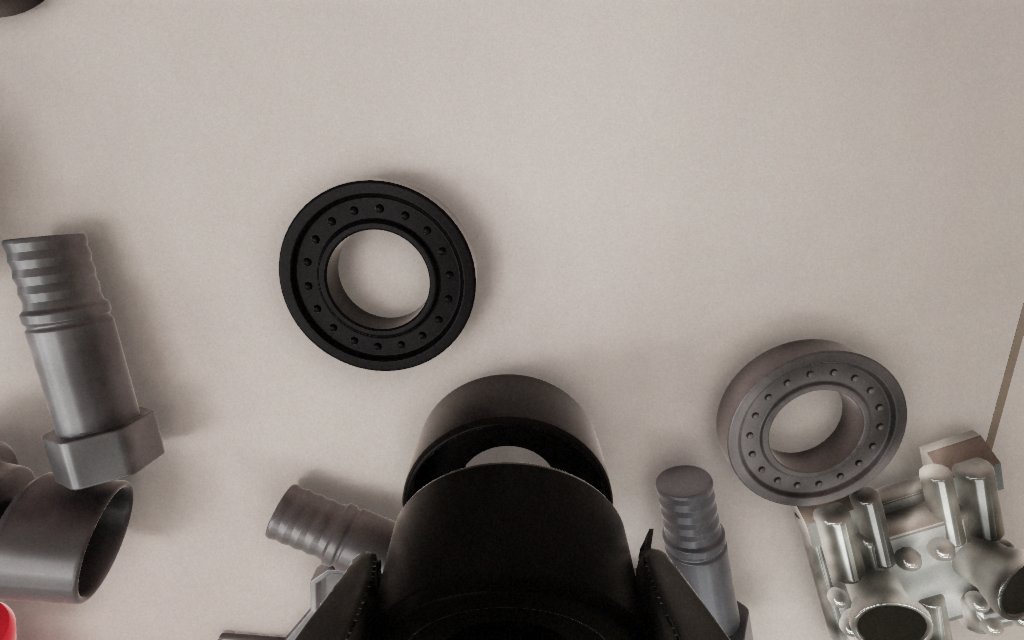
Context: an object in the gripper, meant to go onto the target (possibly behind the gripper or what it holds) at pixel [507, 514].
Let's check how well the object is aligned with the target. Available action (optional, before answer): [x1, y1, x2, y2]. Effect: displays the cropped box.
[290, 240, 690, 640]
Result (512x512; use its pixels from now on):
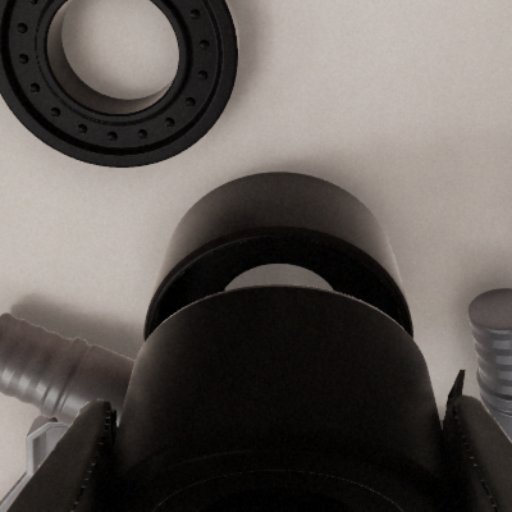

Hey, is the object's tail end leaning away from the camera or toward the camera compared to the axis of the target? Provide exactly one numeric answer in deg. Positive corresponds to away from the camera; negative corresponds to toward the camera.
+12

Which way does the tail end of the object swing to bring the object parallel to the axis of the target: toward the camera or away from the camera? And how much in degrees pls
toward, 12°

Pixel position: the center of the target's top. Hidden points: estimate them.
(278, 350)

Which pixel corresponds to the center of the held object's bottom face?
(280, 385)

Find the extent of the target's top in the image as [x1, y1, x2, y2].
[143, 230, 414, 456]

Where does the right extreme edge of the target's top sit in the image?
(415, 351)

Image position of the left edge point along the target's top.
(142, 350)

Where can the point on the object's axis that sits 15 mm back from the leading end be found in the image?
(279, 483)

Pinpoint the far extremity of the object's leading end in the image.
(280, 470)

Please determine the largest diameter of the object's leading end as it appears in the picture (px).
295 px

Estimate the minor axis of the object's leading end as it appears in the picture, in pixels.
189 px

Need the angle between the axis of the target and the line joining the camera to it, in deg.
39°

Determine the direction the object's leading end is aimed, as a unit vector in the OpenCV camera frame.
[0.01, -0.52, 0.86]

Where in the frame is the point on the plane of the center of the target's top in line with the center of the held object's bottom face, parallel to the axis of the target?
(280, 350)

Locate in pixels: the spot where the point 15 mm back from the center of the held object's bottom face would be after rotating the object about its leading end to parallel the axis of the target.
(280, 467)
